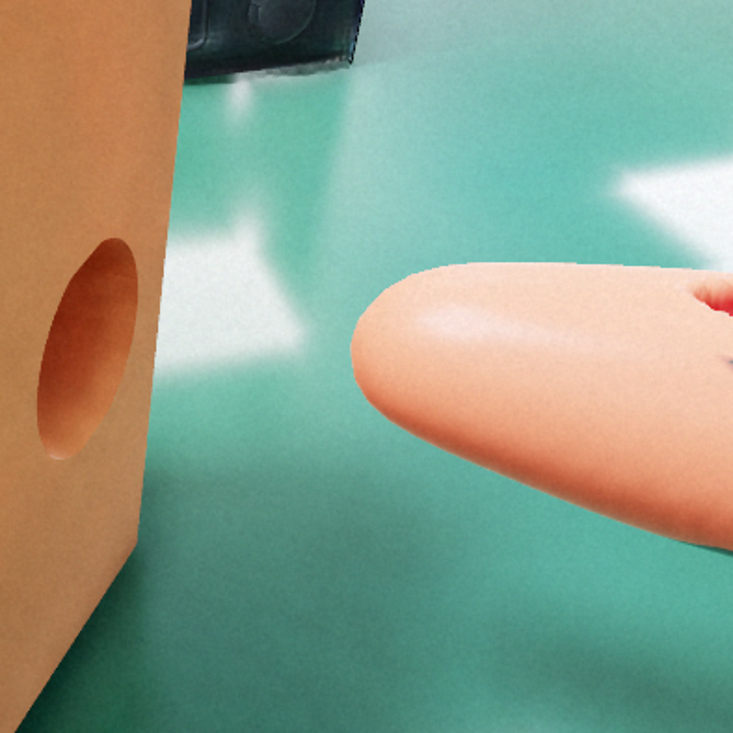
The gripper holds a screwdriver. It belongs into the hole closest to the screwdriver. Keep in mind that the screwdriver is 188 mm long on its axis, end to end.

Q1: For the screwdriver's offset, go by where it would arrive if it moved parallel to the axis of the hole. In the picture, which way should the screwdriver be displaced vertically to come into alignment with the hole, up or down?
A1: Down
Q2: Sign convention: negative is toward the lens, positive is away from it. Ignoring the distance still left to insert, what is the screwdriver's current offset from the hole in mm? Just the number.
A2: 3
